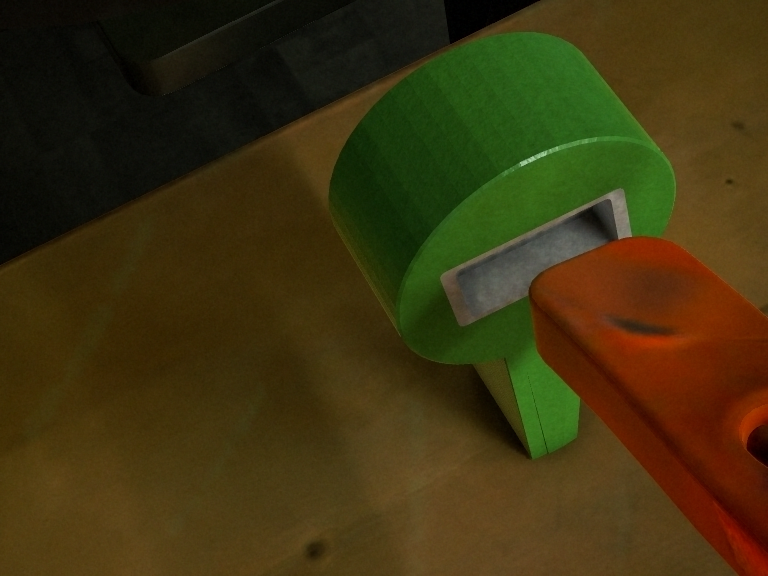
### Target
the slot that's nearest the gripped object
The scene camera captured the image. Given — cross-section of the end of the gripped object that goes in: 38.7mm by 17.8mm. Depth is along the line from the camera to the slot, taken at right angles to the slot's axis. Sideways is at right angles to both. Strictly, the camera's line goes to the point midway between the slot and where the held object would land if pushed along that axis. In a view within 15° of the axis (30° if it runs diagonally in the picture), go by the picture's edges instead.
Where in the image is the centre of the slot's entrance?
x=539, y=258
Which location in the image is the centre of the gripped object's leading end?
x=586, y=279
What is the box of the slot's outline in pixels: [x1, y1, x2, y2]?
[455, 199, 618, 316]
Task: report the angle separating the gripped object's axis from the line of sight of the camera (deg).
50 degrees
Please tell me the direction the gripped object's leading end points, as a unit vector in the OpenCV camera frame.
[-0.46, -0.54, 0.71]
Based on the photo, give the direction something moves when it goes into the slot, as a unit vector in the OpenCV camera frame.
[-0.43, -0.71, 0.55]
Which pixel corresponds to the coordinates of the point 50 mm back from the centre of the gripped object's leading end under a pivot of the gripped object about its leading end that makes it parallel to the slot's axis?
x=713, y=458
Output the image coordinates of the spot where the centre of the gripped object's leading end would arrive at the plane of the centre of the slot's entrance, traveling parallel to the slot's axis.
x=549, y=227
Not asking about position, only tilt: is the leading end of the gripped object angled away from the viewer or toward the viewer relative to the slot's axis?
Away
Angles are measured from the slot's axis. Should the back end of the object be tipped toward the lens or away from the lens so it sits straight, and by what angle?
Away from the lens, 11°
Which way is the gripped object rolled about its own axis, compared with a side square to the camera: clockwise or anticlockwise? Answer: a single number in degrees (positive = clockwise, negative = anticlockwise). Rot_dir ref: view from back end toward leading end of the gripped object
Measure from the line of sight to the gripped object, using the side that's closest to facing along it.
34
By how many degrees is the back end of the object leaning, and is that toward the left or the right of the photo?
8°, toward the right.
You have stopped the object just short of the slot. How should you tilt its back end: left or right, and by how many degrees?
Left, 8°
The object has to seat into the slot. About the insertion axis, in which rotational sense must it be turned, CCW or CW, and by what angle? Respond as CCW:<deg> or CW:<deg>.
CCW:10
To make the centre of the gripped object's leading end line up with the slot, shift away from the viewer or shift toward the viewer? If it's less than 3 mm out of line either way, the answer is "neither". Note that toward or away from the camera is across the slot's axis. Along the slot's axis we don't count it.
Away
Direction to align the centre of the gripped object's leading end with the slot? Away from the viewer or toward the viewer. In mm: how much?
Away, 8.7 mm
